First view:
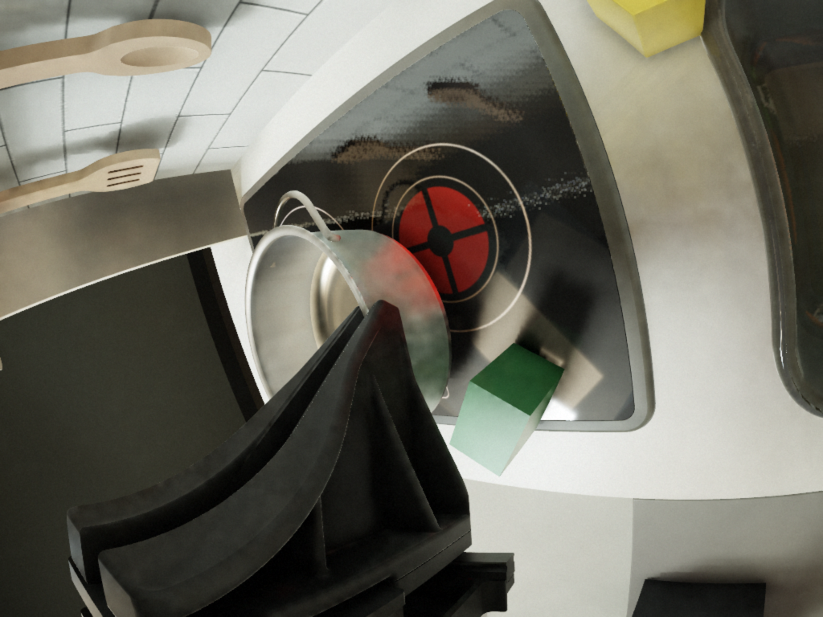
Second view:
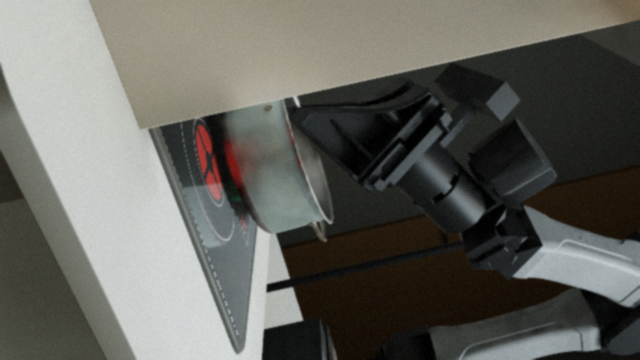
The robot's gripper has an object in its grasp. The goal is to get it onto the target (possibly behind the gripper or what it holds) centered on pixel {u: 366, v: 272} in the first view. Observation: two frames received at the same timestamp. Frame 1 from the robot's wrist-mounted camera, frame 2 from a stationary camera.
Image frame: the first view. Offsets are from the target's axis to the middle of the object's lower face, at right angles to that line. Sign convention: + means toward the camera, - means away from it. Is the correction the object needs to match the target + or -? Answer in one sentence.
The correction is -.
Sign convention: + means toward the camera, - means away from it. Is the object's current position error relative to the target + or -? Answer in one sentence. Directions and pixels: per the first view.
The error is +.
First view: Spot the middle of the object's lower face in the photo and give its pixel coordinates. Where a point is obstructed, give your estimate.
(378, 328)
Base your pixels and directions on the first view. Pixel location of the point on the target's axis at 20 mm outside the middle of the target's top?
(340, 281)
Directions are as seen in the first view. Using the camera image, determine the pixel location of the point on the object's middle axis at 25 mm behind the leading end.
(343, 340)
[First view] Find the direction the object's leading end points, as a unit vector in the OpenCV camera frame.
[0.67, -0.21, 0.71]
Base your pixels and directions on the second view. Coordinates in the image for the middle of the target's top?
(220, 137)
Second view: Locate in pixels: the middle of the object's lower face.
(244, 168)
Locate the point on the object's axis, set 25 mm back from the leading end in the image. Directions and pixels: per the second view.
(274, 158)
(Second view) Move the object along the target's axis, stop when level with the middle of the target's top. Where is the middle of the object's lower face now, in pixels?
(233, 171)
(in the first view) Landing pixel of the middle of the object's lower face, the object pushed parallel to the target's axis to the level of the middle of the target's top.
(389, 323)
